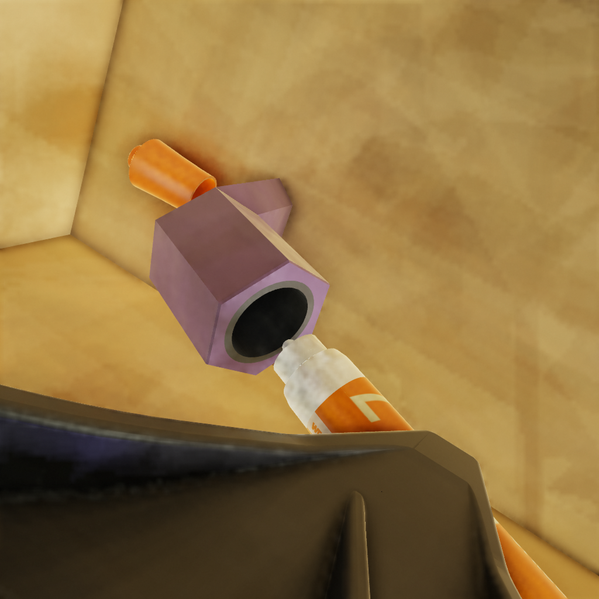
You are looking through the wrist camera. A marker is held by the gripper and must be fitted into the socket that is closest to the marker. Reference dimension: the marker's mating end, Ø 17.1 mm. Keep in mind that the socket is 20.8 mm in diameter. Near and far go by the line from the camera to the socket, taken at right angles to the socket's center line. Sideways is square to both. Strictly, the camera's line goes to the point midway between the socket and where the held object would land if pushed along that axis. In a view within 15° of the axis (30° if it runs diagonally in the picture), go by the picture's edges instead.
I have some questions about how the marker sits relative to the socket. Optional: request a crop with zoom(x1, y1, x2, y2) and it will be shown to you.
zoom(180, 230, 430, 480)
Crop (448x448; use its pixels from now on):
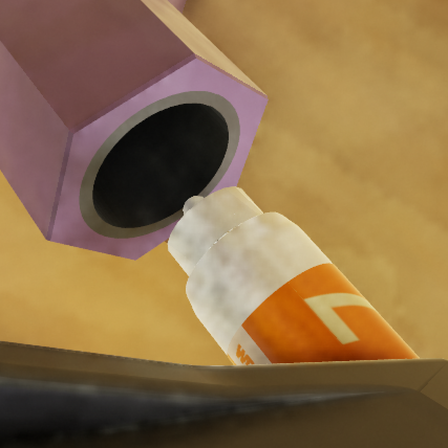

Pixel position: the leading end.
(188, 200)

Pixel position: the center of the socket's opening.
(163, 167)

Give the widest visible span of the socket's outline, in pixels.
159

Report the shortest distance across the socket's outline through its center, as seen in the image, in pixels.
93

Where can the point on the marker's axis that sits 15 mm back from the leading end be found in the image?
(258, 282)

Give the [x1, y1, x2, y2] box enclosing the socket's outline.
[93, 103, 228, 227]

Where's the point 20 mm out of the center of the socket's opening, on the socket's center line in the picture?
(252, 273)

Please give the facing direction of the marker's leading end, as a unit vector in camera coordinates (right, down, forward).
[-0.59, -0.65, 0.48]

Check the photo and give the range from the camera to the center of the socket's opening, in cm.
11.1 cm

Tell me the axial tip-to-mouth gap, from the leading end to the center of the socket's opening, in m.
0.0034

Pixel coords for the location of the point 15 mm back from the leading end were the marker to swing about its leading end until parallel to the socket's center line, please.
(254, 278)

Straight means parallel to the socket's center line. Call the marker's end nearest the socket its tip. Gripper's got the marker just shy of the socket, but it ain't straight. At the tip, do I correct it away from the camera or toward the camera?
Away

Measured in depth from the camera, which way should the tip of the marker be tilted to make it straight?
Away from the camera

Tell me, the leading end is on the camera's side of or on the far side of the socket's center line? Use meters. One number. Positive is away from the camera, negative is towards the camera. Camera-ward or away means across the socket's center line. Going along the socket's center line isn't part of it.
0.0047
